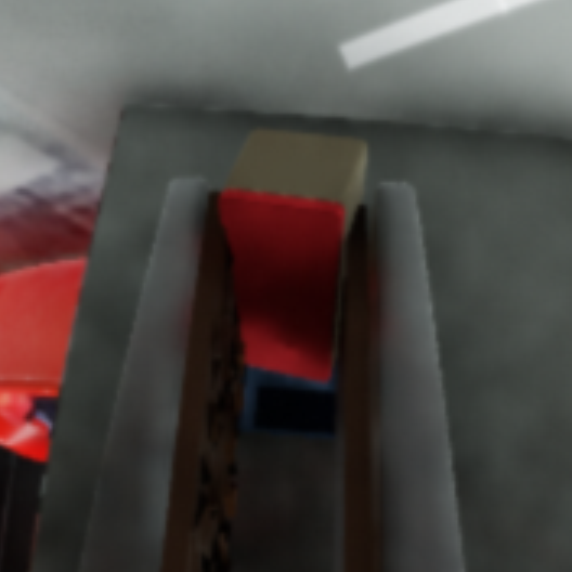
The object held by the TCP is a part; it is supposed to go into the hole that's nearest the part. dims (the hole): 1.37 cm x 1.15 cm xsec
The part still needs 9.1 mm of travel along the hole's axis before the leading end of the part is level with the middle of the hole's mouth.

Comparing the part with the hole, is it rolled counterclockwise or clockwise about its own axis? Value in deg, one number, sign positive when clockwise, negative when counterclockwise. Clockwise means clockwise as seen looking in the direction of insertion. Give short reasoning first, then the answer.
Across its leading end, its midline runs from (254, 333) to (338, 355)
Matched to the hole, that would run from (252, 341) to (339, 347)
So it's rolled about 12° clockwise
=> 12
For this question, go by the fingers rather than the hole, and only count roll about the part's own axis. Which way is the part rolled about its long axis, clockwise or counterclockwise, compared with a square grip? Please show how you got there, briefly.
Across its leading end, its midline runs from (254, 333) to (338, 355)
Square in the fingers, that would run from (252, 343) to (340, 345)
So it's rolled about 15° clockwise
=> Clockwise
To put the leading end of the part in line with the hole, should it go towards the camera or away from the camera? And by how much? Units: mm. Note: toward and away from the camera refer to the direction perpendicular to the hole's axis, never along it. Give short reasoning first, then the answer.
Leading end at (295, 344), hole at (295, 389)
Gap along the axis ≈ 9.1 mm
Pushed straight in, it lands at (296, 366)
Its miss has a component of 23.6 px away from the camera
Scale that way ≈ 7.02 px/mm
Offset = 23.6 / 7.02 = 3.4 mm
=> Towards, 3.4 mm
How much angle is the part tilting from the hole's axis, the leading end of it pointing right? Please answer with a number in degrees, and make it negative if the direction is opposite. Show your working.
Leading end at (295, 344)
30 mm back along its center line: (290, 189)
If it were straight, that would be at (292, 235)
The difference has a component of 1.1 px left
At about 10.7 px/mm, that's 1.1 / 10.7 = 0.1 mm
Its rear end leans asin(0.1 / 30) = 0° that way
=> 0
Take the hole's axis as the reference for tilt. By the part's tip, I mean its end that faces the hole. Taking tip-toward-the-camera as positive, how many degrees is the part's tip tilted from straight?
10 degrees
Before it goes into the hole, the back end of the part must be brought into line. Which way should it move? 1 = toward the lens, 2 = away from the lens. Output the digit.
1
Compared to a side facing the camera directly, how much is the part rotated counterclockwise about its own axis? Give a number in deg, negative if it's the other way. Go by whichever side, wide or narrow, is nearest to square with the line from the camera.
-19
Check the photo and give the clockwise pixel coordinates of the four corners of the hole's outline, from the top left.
(250, 345), (349, 353), (343, 435), (240, 426)
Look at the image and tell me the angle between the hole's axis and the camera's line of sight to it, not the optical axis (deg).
16°
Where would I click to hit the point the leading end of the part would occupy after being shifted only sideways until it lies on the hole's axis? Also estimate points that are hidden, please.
(295, 369)
